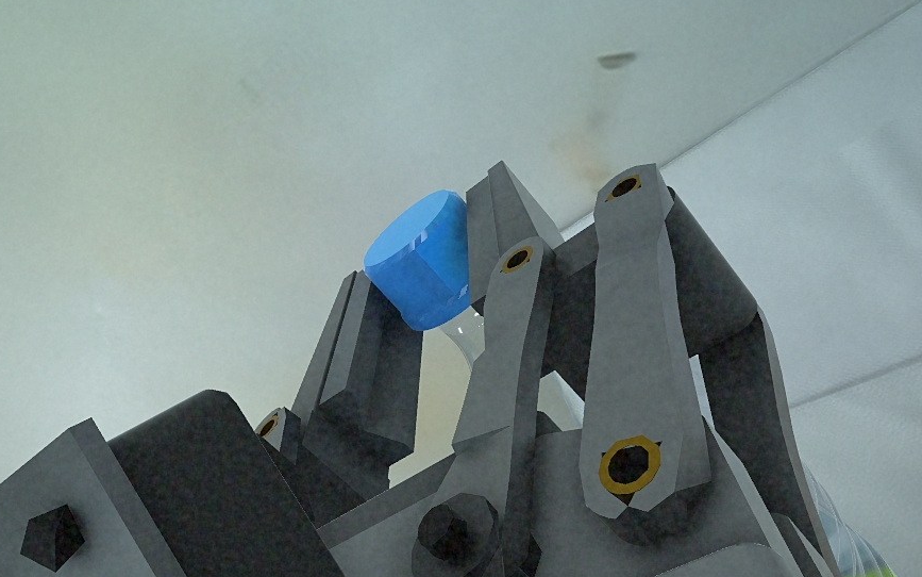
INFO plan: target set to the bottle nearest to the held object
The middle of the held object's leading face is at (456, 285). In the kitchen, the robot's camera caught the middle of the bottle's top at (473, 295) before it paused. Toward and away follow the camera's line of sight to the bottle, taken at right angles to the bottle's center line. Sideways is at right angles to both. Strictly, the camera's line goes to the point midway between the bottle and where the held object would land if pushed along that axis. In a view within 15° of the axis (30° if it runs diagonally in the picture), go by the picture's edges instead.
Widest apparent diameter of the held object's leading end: 125 px
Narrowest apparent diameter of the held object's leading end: 46 px
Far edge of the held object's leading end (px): (441, 270)
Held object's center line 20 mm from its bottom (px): (407, 229)
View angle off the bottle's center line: 59°
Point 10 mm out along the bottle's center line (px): (450, 272)
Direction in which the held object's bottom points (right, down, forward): [0.66, 0.72, 0.24]
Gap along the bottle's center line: 9 mm
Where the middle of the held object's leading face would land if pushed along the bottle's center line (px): (476, 305)
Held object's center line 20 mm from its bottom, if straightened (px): (406, 235)
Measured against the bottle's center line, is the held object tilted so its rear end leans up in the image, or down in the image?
Up
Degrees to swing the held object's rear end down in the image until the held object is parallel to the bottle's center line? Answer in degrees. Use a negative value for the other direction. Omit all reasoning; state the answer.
3
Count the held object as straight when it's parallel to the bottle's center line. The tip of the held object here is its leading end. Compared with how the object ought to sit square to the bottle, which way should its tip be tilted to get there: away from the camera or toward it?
Away from the camera
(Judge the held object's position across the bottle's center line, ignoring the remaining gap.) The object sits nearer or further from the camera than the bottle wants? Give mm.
Nearer, 5 mm.
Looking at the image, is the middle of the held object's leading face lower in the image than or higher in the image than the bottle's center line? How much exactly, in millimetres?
Lower, 1 mm
